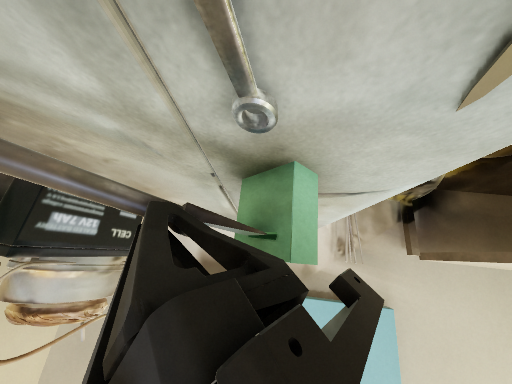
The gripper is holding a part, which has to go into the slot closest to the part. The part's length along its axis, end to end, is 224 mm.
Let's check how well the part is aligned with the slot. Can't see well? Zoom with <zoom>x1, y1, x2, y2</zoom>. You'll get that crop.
<zoom>90, 100, 300, 310</zoom>
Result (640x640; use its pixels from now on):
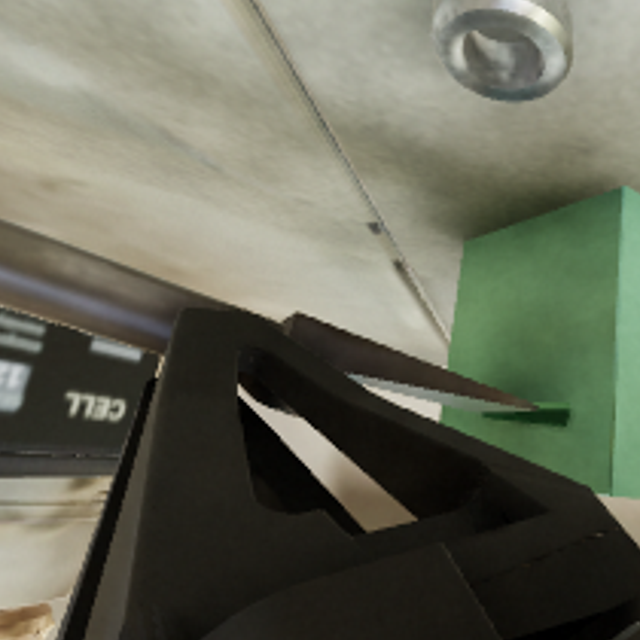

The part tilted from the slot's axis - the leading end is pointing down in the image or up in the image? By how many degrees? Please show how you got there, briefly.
Leading end at [503, 410]
50 mm back along its center line: [320, 350]
If it were straight, that would be at [324, 376]
The difference has a component of 25.5 px up in the image
At about 4.74 px/mm, that's 25.5 / 4.74 = 5.4 mm
Its back end leans asin(5.4 / 50) = 6° that way, so its leading end points down in the image
=> 6° down

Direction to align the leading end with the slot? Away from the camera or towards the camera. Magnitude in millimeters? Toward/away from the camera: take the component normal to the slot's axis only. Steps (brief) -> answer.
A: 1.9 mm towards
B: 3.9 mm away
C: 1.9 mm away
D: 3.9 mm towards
Leading end at [503, 410], slot at [522, 413]
Gap along the axis ≈ 3.2 mm
Pushed straight in, it lands at [512, 412]
Its miss has a component of 9.9 px away from the camera
Scale that way ≈ 2.55 px/mm
Offset = 9.9 / 2.55 = 3.9 mm
=> D

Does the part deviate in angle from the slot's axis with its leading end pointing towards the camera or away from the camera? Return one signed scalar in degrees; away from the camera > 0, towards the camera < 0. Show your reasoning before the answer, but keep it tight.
If it were straight, the part would be seen about 49° from end-on
It's seen about 59° from end-on
Its back end leans 59 - 49 = 10° away from the camera, so its leading end points towards the camera
=> -10

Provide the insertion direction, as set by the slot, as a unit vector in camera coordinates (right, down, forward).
[0.75, 0.28, 0.61]

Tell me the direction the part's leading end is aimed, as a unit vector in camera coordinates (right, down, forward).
[0.82, 0.37, 0.45]

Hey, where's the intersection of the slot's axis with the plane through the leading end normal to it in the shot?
[513, 412]
